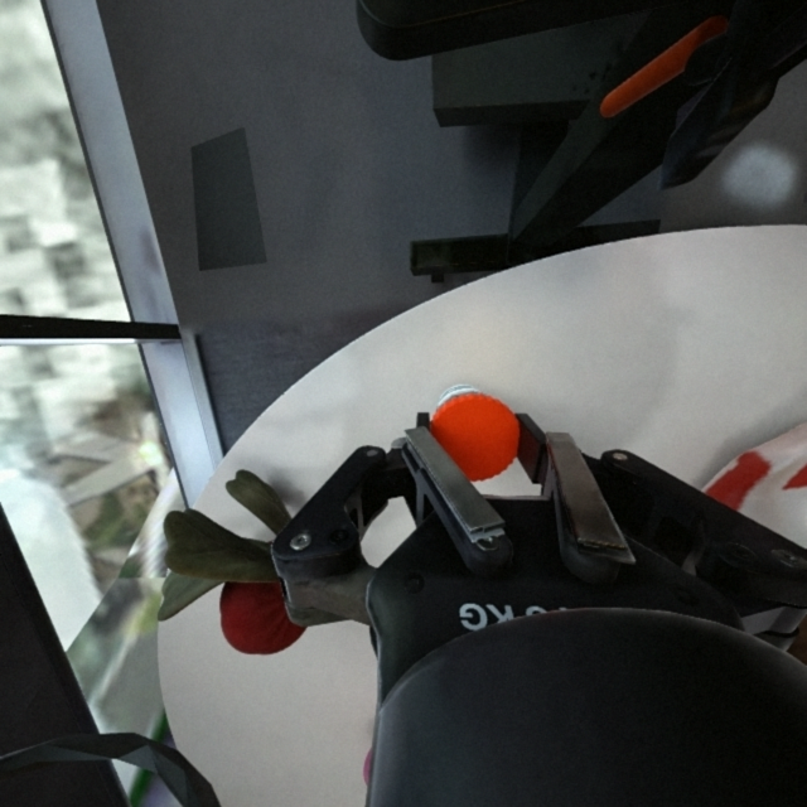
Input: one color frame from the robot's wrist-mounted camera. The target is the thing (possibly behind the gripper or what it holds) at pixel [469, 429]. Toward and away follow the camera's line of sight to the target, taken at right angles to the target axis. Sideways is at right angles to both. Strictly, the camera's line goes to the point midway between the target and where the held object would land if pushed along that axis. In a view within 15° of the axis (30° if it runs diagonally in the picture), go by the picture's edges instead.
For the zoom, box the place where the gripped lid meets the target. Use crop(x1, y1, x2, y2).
crop(420, 340, 570, 490)
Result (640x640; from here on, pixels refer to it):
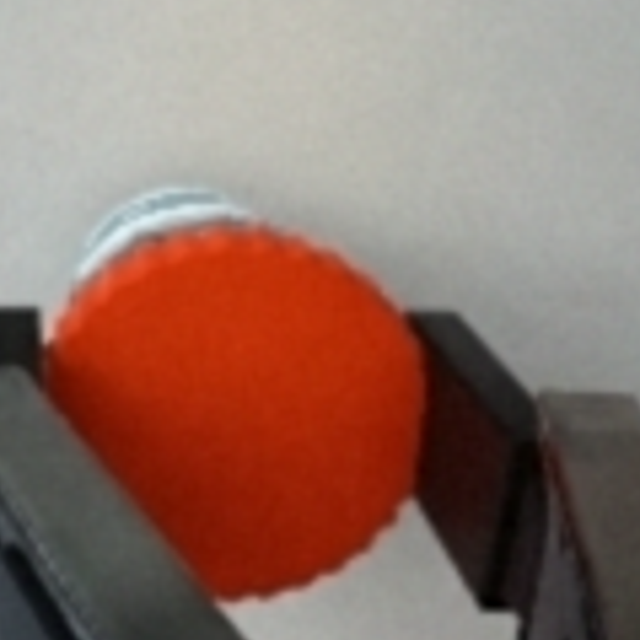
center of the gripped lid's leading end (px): [220, 408]
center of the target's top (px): [211, 379]
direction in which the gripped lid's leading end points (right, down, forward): [0.05, -0.31, 0.95]
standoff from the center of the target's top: 6.7 mm
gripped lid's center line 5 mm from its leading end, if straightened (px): [225, 421]
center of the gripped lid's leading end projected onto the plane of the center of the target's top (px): [215, 393]
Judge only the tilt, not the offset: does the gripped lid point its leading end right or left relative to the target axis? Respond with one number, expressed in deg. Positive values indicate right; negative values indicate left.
-2
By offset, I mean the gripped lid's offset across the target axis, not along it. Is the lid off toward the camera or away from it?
away
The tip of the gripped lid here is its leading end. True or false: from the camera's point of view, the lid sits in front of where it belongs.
False
